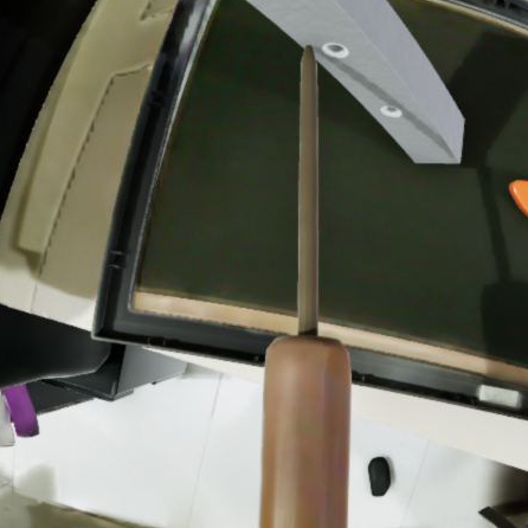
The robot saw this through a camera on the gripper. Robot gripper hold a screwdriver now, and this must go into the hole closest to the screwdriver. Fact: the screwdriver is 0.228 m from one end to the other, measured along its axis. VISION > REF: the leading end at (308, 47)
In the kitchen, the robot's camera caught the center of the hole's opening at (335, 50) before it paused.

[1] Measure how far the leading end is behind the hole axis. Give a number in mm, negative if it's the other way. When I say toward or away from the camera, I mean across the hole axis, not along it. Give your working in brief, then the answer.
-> Leading end at (308, 47), hole at (335, 50)
Gap along the axis ≈ 1.6 mm
Pushed straight in, it lands at (309, 43)
Its miss has a component of 1.7 px toward the viewer
Scale that way ≈ 1.56 px/mm
Offset = 1.7 / 1.56 = 1.1 mm
=> -1.1
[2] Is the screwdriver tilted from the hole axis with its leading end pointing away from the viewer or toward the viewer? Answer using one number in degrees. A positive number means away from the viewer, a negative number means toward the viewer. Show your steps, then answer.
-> If it were straight, the screwdriver would be seen about 53° from end-on
It's seen about 44° from end-on
Its back end leans 53 - 44 = 9° toward the viewer, so its leading end points away from the viewer
=> +9
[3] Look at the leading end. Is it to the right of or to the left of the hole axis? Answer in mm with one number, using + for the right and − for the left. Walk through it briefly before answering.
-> Leading end at (308, 47), hole at (335, 50)
Gap along the axis ≈ 1.6 mm
Pushed straight in, it lands at (309, 43)
Its miss has a component of 26.9 px to the left
Scale that way ≈ 2.89 px/mm
Offset = 26.9 / 2.89 = 9.3 mm
=> -9.3
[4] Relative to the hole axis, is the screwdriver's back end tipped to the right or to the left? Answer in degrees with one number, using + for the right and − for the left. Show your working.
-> Leading end at (308, 47)
50 mm back along its center line: (309, 157)
If it were straight, that would be at (282, 166)
The difference has a component of 24.4 px to the right
At about 3.27 px/mm, that's 24.4 / 3.27 = 7.5 mm
Its back end leans asin(7.5 / 50) = 9° that way, so its leading end points to the left
=> +9
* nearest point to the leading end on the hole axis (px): (334, 53)
